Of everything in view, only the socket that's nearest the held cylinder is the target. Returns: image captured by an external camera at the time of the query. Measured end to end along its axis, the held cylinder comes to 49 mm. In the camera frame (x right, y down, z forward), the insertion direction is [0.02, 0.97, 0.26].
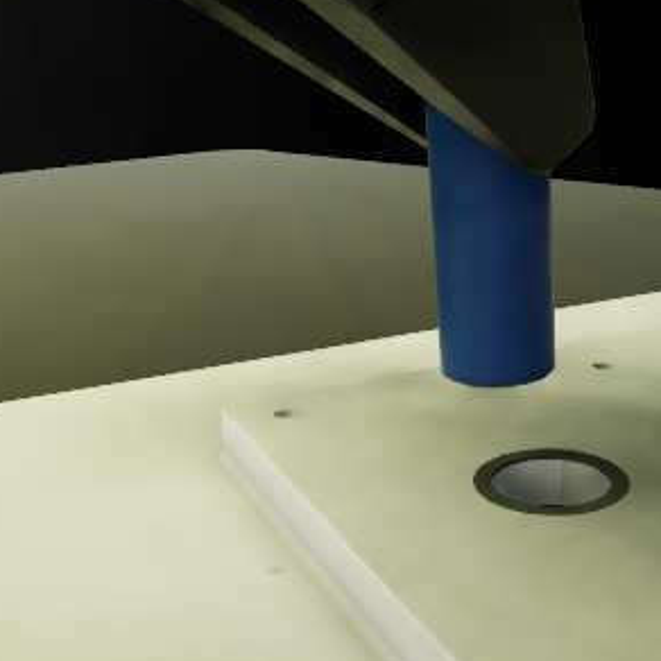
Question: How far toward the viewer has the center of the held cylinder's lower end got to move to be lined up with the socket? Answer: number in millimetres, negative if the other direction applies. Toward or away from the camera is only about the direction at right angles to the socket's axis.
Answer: 1
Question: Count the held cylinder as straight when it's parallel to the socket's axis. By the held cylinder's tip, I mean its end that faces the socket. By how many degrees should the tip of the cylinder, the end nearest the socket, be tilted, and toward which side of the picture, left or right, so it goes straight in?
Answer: 2° to the left
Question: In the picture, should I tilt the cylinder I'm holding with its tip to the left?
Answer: Yes
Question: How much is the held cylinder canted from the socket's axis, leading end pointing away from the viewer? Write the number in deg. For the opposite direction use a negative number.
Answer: 1
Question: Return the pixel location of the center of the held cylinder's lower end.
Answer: (498, 369)
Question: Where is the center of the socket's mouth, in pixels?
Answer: (550, 479)
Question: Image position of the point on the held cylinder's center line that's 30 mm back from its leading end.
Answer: (488, 155)
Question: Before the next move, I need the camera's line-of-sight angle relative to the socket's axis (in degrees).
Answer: 65°
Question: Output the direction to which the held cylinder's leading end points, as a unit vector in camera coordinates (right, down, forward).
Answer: [0.05, 0.96, 0.27]
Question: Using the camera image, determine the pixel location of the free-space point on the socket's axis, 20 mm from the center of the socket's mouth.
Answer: (552, 345)
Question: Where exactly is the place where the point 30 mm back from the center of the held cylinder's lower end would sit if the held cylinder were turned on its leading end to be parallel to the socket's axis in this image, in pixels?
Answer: (496, 154)
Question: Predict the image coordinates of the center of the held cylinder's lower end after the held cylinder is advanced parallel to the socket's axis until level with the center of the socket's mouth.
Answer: (498, 475)
